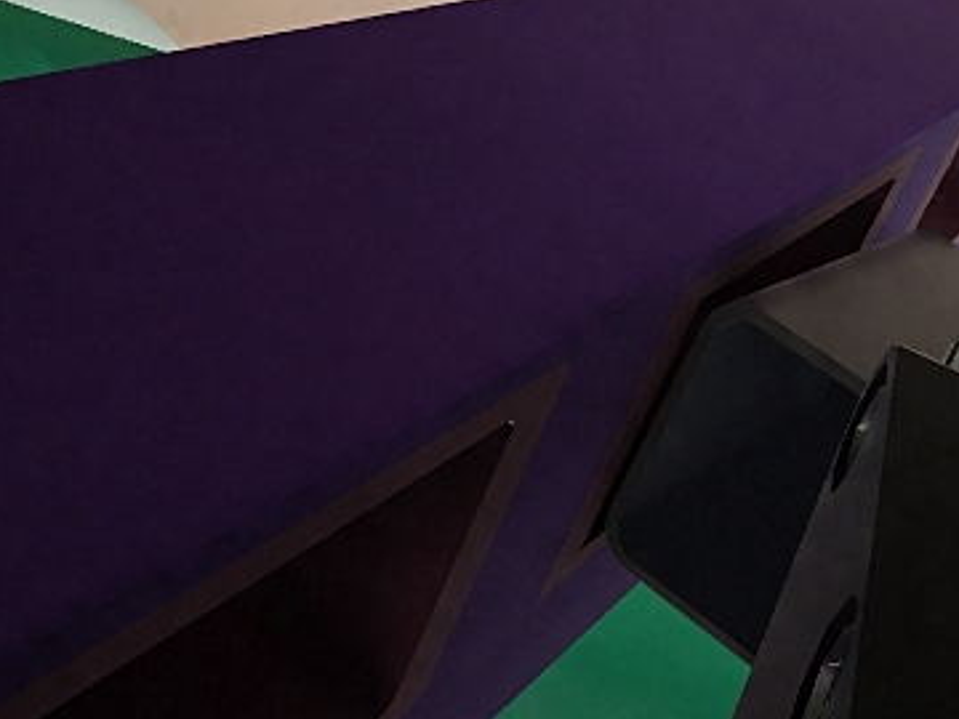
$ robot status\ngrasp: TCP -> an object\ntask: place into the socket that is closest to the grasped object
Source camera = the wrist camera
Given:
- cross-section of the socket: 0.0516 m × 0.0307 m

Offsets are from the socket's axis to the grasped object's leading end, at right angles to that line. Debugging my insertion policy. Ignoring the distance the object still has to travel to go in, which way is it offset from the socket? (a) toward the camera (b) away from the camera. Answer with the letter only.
a
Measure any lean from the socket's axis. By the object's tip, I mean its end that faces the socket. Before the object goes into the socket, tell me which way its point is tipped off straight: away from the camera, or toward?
Away
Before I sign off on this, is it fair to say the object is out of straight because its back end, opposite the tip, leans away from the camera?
No
